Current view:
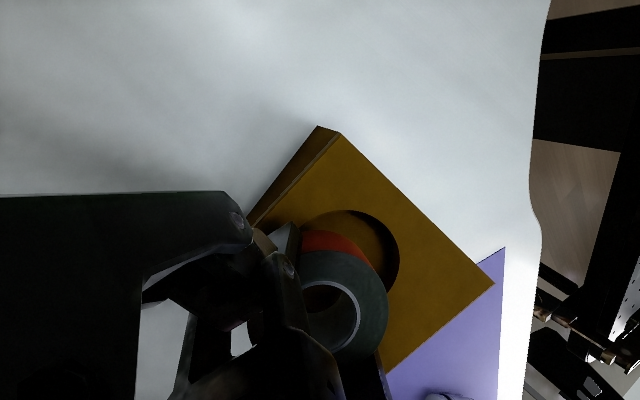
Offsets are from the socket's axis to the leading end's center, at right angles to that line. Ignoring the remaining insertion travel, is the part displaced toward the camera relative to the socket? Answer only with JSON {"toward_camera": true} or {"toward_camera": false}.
{"toward_camera": false}
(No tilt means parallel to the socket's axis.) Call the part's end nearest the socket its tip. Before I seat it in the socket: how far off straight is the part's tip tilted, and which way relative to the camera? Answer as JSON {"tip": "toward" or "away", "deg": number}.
{"tip": "away", "deg": 4}
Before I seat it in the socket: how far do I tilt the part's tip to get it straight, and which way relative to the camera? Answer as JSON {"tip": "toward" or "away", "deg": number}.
{"tip": "toward", "deg": 4}
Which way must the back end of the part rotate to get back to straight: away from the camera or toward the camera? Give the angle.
Away from the camera, 4°
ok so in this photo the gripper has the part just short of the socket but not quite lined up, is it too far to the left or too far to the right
too far to the left
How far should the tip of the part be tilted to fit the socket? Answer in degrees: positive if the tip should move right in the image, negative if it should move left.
+7°
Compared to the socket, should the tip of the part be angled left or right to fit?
Right.
